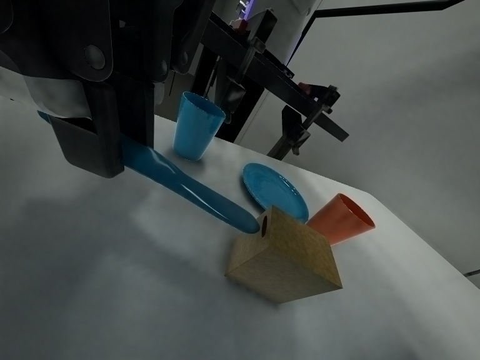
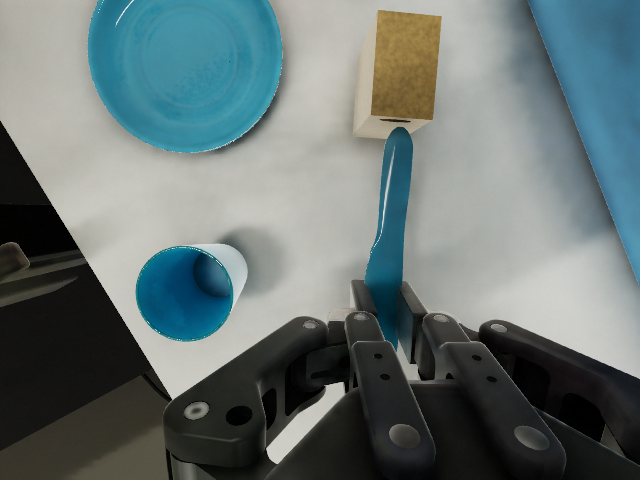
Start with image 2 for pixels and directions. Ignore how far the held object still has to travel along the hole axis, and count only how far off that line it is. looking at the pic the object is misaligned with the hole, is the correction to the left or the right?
to the left
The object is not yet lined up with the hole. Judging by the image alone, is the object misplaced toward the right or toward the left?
Toward the right
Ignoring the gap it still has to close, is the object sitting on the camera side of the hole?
No
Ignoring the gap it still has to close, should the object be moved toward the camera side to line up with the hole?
Yes
